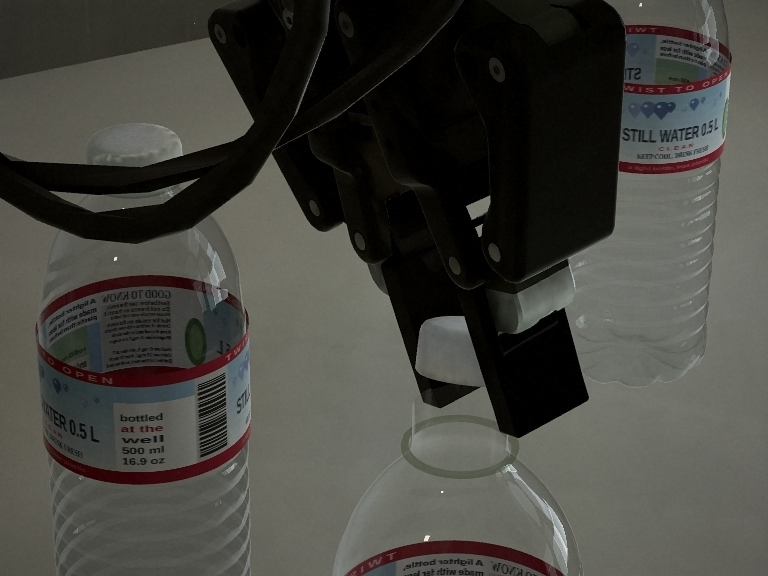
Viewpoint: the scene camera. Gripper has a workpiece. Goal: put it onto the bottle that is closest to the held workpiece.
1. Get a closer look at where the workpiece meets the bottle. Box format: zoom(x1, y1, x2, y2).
zoom(320, 290, 580, 550)
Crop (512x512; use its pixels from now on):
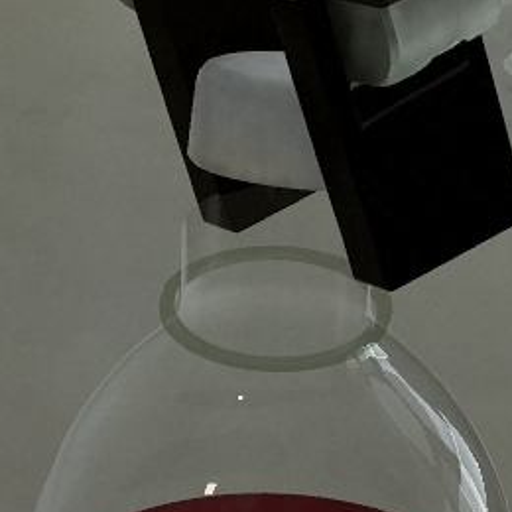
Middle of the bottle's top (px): (277, 231)
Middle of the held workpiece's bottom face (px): (308, 167)
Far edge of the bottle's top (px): (278, 183)
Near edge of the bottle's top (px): (275, 281)
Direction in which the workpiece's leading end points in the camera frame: [-0.08, 0.99, 0.15]
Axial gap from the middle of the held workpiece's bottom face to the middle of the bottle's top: 8.2 mm
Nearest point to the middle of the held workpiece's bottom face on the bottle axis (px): (278, 171)
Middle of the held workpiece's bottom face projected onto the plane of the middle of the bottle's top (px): (306, 228)

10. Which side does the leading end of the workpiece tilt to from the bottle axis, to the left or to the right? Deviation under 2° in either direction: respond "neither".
Left

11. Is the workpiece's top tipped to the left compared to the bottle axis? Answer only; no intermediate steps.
No

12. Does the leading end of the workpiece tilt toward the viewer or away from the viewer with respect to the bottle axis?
Toward

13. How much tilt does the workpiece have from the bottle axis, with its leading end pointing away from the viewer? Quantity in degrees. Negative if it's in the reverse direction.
-19

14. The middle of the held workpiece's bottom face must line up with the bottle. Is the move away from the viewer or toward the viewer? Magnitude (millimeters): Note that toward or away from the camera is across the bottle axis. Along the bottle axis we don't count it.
Toward, 0.9 mm

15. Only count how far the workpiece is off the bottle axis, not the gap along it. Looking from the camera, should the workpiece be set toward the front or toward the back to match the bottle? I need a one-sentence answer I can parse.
It should be set toward the front.
